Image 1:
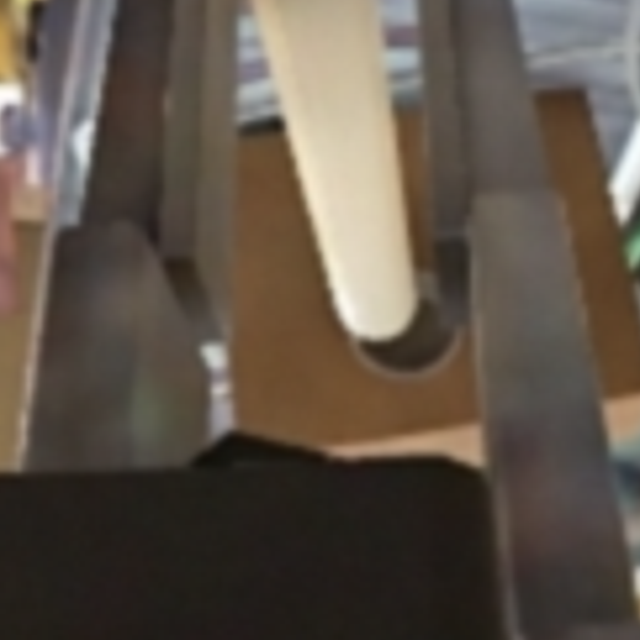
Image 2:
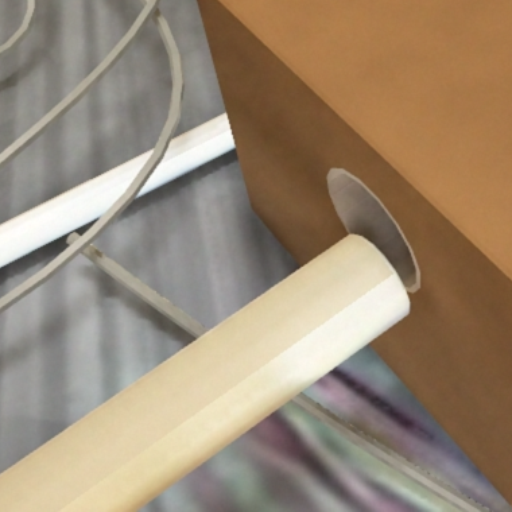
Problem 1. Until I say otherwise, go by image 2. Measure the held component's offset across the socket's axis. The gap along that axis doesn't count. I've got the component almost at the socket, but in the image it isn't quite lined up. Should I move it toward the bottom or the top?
top

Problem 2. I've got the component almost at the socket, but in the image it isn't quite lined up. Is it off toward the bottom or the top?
bottom
